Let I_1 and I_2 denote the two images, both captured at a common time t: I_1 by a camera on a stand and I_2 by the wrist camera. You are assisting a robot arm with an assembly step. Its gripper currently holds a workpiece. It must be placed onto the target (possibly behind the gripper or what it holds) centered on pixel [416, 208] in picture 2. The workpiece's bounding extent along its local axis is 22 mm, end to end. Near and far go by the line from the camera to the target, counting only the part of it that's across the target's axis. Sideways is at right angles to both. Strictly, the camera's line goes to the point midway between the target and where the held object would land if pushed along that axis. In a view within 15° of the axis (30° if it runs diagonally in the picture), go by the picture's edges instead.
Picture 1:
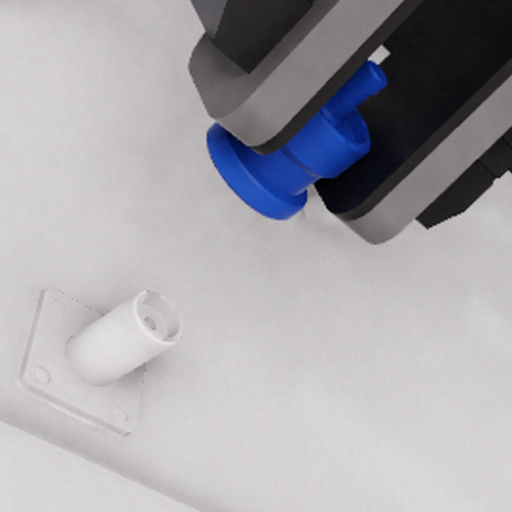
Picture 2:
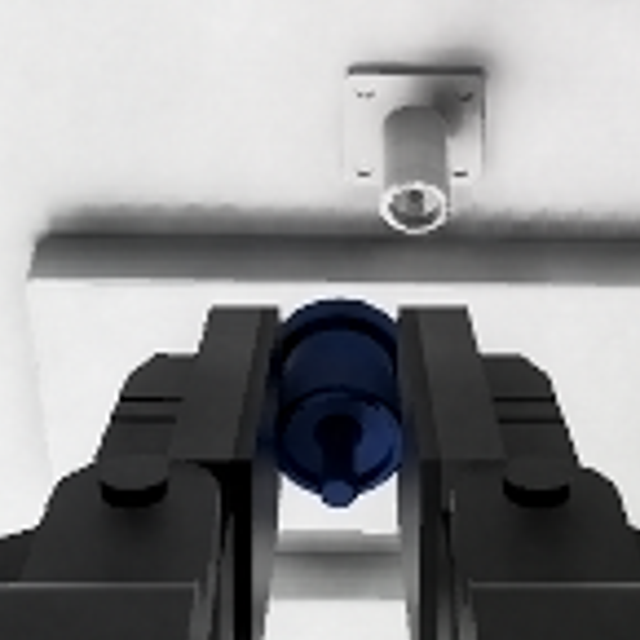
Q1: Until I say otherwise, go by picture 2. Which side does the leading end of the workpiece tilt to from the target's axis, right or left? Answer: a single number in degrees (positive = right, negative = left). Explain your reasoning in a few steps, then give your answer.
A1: Leading end at (339, 353)
20 mm back along its center line: (338, 482)
If it were straight, that would be at (335, 510)
The difference has a component of 3.9 px right
At about 10.85 px/mm, that's 3.9 / 10.85 = 0.4 mm
Its back end leans asin(0.4 / 20) = 1° that way, so its leading end points left
=> -1

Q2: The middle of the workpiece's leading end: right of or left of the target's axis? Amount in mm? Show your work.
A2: Leading end at (339, 353), target at (416, 208)
Gap along the axis ≈ 26.7 mm
Pushed straight on, it lands at (343, 187)
Its miss has a component of 72.7 px left
Scale that way ≈ 8.47 px/mm
Offset = 72.7 / 8.47 = 8.6 mm
=> Left, 8.6 mm

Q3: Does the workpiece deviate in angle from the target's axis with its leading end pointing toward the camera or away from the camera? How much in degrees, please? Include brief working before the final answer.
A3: If it were straight, the workpiece would be seen about 45° from end-on
It's seen about 35° from end-on
Its back end leans 45 - 35 = 10° toward the camera, so its leading end points away from the camera
=> Away, 10°

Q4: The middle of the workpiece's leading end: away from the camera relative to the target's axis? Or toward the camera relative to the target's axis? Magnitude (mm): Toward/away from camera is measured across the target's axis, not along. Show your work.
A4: Picture 2: leading end at (339, 353), target at (416, 208)
Picture 1: leading end at (248, 174), target at (160, 316)
Let g be the gap along the axis, d the offset away from picture 2's camera, and s the offset to the right in picture 2
s ≈ -8.6 mm
In picture 2 it looks 14.6 mm out along the axis: 0.65 g + 0.76 d + 0.03 s = 14.6
In picture 1 it looks 18.8 mm out along the axis: 0.76 g - 0.53 d + 0.37 s = 18.8
Solving: g = 26.7 mm, d = -3.2 mm
=> Toward, 3.2 mm
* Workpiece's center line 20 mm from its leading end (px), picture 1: (368, 79)
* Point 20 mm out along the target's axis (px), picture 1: (262, 253)
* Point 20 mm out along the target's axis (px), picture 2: (420, 329)
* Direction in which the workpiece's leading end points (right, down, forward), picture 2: [-0.02, -0.39, 0.92]
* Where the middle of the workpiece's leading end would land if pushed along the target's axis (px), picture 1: (109, 267)
